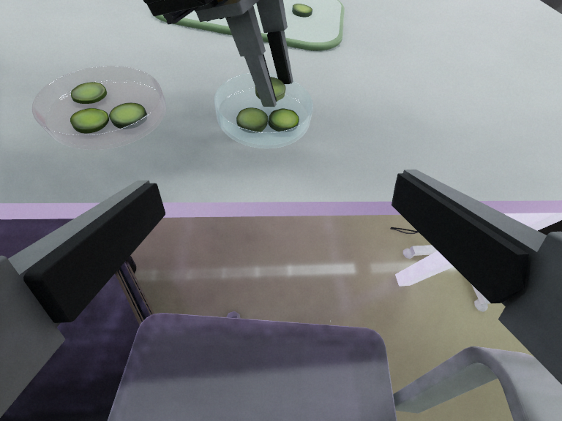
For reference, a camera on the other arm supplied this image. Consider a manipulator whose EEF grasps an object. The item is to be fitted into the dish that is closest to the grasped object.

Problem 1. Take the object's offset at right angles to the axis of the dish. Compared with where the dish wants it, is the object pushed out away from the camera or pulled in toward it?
Pushed out
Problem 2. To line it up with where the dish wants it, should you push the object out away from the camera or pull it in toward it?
Pull in
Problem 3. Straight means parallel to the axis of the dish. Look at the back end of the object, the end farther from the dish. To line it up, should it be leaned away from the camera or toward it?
Away
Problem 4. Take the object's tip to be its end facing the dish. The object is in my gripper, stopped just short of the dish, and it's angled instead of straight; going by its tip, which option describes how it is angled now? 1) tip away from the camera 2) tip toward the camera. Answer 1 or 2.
1
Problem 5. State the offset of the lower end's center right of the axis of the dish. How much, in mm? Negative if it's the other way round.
5.8
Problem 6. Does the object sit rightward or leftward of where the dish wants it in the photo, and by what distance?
Rightward, 5.8 mm
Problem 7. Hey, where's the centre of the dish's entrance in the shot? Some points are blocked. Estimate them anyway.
(264, 99)
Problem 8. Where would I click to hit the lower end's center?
(270, 91)
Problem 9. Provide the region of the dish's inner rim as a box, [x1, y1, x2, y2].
[216, 73, 311, 132]
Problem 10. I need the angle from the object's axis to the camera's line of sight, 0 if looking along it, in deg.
54
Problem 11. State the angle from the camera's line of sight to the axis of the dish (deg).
56
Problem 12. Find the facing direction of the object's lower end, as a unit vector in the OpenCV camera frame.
[-0.07, 0.46, 0.88]
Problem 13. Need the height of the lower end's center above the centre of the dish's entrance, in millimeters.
2.3
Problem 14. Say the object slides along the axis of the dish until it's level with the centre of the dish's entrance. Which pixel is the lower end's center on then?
(270, 93)
